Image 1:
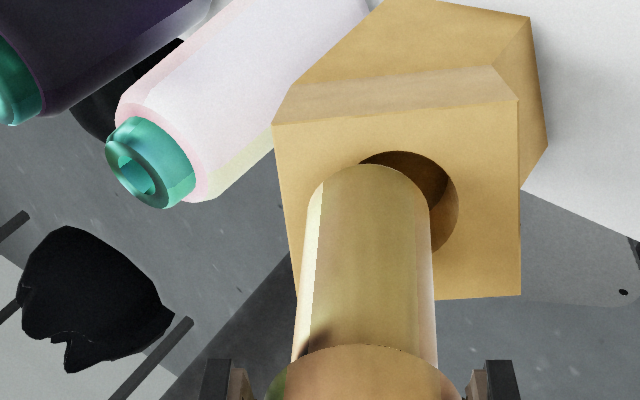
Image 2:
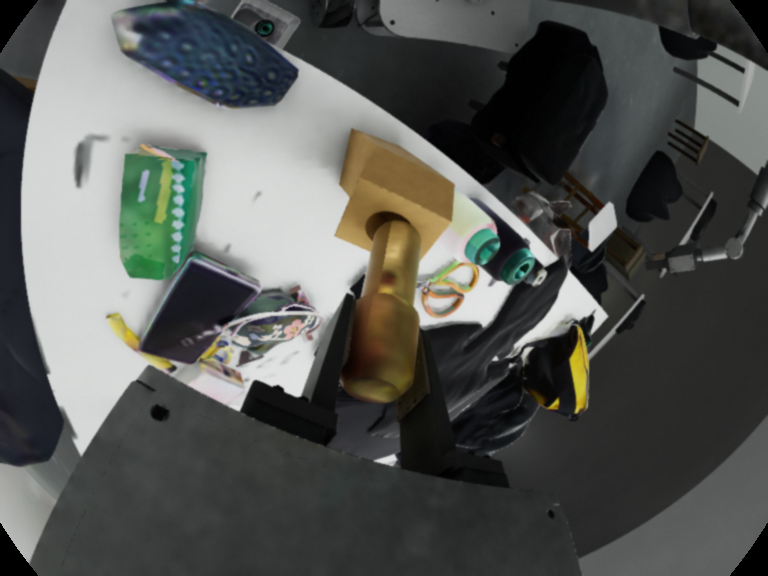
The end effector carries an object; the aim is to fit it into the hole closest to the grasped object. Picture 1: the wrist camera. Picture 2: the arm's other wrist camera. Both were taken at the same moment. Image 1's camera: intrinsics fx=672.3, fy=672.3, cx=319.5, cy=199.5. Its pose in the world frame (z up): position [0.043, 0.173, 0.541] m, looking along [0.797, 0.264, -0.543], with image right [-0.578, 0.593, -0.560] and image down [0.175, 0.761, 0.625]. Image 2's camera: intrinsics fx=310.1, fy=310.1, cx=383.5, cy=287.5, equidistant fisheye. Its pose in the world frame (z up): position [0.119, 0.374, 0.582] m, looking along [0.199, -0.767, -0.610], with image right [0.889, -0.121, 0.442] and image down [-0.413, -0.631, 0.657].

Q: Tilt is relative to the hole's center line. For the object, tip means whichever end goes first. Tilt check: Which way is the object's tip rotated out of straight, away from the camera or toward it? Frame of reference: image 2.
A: The tip is rotated 9.1° away from the camera.
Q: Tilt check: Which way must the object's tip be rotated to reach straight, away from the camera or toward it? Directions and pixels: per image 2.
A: The tip must be rotated 9.1° toward the camera.
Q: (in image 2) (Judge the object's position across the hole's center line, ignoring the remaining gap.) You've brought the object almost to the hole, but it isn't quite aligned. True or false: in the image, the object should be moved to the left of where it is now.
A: True
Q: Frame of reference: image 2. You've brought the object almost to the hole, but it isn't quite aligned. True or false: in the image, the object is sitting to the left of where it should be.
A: False
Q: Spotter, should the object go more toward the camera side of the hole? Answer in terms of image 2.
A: Yes
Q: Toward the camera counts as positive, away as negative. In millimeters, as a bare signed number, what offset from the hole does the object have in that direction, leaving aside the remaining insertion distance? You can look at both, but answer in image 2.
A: -2.6
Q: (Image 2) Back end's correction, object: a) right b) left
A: b
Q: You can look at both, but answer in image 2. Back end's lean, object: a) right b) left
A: a
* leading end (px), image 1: [368, 213]
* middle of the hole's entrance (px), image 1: [396, 209]
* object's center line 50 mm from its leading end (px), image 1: [364, 341]
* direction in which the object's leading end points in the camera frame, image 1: [0.07, -0.53, 0.85]
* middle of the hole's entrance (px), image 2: [389, 231]
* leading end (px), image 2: [398, 239]
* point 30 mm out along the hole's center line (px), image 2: [379, 262]
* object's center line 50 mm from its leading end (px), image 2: [389, 289]
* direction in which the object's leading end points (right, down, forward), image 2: [0.13, -0.68, 0.72]
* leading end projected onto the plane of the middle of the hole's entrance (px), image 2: [398, 236]
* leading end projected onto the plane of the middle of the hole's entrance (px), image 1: [368, 208]
